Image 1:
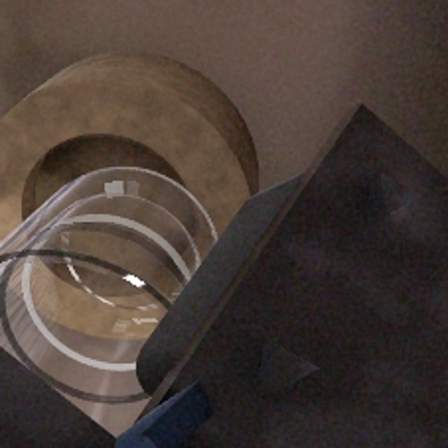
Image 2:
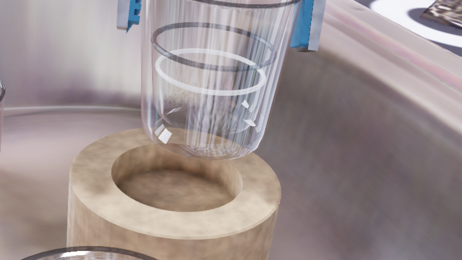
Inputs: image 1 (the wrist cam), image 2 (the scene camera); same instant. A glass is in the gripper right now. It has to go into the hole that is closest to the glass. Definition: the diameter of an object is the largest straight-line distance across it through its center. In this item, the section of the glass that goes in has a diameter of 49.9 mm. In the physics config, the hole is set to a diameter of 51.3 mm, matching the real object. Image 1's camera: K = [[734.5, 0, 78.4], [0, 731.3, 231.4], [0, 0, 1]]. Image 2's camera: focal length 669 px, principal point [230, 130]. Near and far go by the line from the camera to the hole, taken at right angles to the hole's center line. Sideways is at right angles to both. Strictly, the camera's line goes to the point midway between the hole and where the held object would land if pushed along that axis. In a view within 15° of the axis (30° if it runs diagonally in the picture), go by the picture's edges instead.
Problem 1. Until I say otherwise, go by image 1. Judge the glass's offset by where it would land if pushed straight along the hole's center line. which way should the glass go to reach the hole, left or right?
left
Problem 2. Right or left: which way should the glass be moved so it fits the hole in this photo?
left
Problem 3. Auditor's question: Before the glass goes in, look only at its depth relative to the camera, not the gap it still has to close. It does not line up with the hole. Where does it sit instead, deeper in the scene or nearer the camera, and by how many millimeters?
Nearer the camera, 4.3 mm
